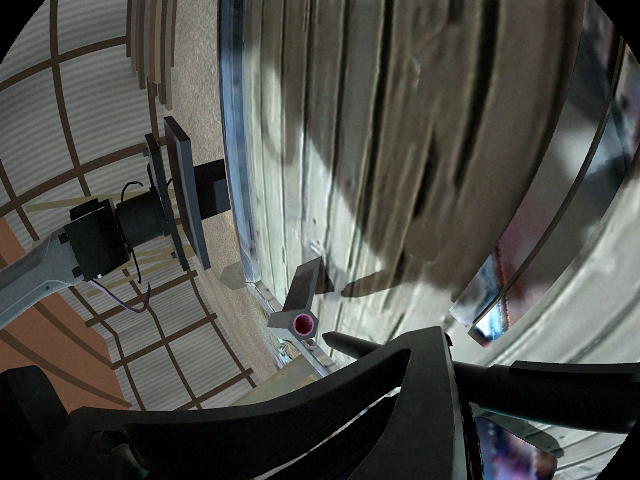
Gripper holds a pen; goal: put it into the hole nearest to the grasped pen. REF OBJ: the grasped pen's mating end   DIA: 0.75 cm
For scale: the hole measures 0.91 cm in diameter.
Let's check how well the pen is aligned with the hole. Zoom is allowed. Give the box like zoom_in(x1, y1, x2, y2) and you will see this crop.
zoom_in(280, 290, 380, 390)
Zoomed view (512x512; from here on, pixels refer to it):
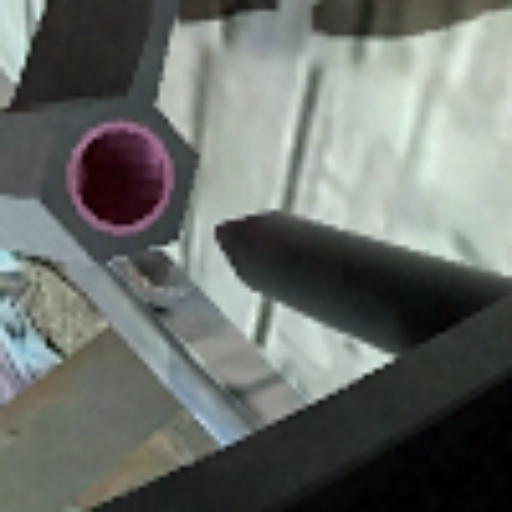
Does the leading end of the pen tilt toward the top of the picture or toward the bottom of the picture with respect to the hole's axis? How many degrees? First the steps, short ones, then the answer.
Leading end at x=217, y=230
30 mm back along its center line: x=355, y=284
If it were straight, that would be at x=409, y=240
The difference has a component of 42.7 px toward the bottom of the picture
At about 13.01 px/mm, that's 42.7 / 13.01 = 3.3 mm
Its back end leans asin(3.3 / 30) = 6° that way, so its leading end points toward the top of the picture
Final answer: up, 6°
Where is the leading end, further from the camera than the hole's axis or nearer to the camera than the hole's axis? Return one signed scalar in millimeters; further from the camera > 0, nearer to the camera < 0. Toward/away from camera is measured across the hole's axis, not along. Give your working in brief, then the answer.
Leading end at x=217, y=230, hole at x=121, y=177
Gap along the axis ≈ 1.2 mm
Pushed straight in, it lands at x=211, y=230
Its miss has a component of 92.9 px further from the camera
Scale that way ≈ 9.45 px/mm
Offset = 92.9 / 9.45 = 9.8 mm
Final answer: 9.8
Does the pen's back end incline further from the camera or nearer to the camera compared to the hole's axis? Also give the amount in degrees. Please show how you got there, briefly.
Leading end at x=217, y=230
30 mm back along its center line: x=355, y=284
If it were straight, that would be at x=409, y=240
The difference has a component of 48.7 px nearer to the camera
At about 10.75 px/mm, that's 48.7 / 10.75 = 4.5 mm
Its back end leans asin(4.5 / 30) = 9° that way, so its leading end points further from the camera
Final answer: nearer, 9°
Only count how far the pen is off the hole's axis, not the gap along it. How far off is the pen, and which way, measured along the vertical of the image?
4.7 mm toward the bottom
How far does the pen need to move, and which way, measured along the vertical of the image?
4.7 mm toward the top
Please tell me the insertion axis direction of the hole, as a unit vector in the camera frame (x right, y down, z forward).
[-0.48, 0.29, 0.83]
